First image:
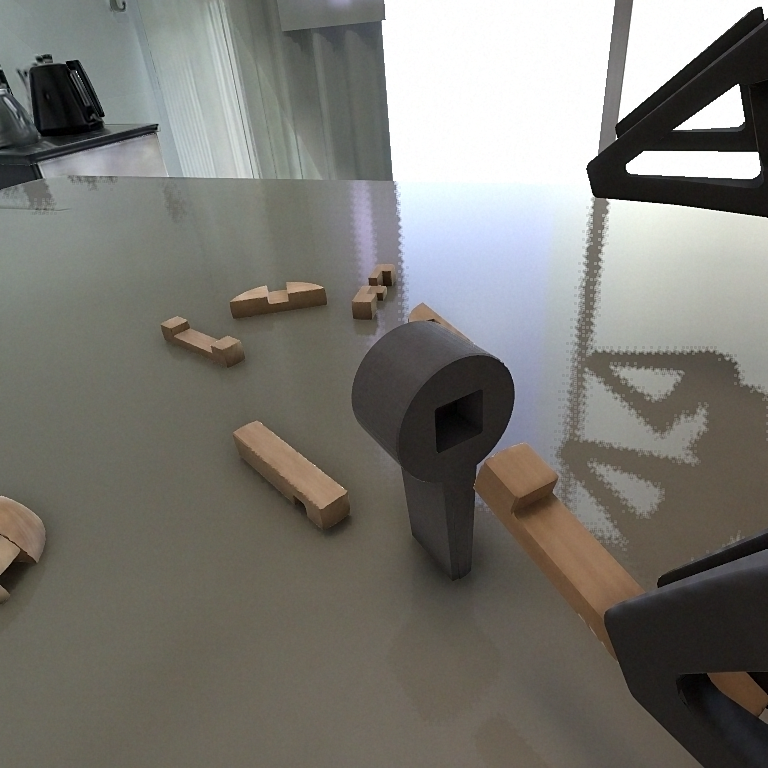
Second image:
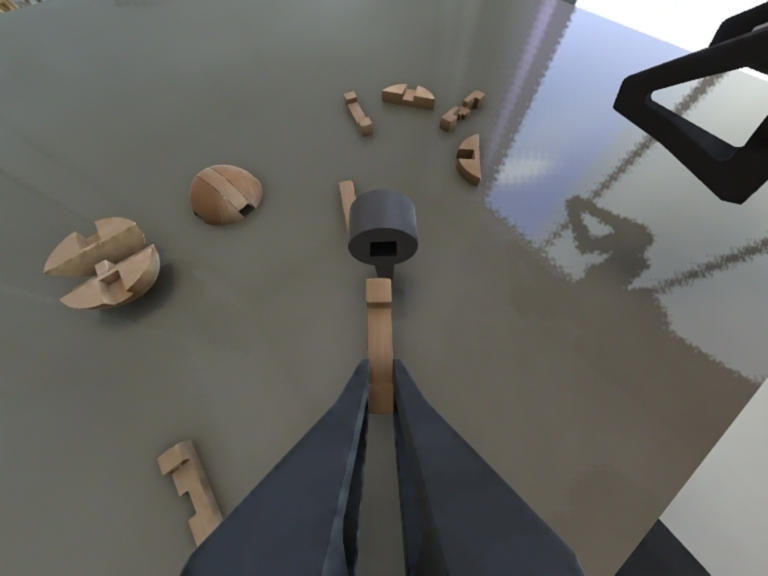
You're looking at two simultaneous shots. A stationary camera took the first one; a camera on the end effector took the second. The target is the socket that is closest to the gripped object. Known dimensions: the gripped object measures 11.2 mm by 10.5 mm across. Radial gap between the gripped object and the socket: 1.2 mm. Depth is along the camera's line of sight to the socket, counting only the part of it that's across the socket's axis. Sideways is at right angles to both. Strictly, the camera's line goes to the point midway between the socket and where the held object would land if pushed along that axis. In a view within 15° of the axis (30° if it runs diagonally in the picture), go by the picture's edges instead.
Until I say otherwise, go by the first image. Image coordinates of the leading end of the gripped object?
[495, 461]

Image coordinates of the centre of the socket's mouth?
[459, 421]

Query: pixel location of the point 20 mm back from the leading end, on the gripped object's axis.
[562, 535]

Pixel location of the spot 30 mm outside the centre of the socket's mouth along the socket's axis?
[553, 494]

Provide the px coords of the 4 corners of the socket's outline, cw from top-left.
[434, 409], [482, 388], [482, 432], [436, 454]

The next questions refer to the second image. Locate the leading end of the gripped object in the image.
[378, 278]

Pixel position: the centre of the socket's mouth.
[383, 249]

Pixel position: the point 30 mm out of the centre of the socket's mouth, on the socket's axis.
[384, 306]

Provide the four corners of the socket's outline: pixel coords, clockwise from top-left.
[367, 242], [397, 241], [396, 255], [370, 256]

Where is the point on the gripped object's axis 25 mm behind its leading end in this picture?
[379, 332]

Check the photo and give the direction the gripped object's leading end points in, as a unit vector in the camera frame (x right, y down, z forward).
[-0.03, -0.99, 0.17]

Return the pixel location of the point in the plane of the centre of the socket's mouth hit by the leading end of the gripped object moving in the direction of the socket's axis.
[378, 249]

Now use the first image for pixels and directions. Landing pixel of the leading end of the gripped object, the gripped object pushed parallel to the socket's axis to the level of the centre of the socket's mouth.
[451, 425]

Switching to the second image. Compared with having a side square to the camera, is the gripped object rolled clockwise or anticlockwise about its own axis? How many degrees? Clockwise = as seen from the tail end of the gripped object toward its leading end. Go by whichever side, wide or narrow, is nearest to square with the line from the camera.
0°

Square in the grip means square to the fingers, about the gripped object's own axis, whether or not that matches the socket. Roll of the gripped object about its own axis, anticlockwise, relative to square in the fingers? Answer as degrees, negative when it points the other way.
0

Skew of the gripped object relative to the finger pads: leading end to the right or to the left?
left

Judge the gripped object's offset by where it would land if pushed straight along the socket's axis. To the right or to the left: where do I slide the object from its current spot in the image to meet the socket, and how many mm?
To the right, 2 mm

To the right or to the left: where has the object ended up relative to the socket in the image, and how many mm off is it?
To the left, 2 mm

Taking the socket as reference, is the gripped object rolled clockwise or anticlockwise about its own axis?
clockwise

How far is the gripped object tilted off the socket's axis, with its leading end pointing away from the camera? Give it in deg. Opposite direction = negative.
-14

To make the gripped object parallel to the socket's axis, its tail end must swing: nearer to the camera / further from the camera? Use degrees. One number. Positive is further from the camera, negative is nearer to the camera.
-14

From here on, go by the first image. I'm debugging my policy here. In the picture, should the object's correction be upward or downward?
Upward

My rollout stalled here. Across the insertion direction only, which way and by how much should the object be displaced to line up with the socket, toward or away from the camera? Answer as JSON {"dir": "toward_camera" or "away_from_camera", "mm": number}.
{"dir": "away_from_camera", "mm": 1}

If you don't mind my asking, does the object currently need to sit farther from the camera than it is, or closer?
farther
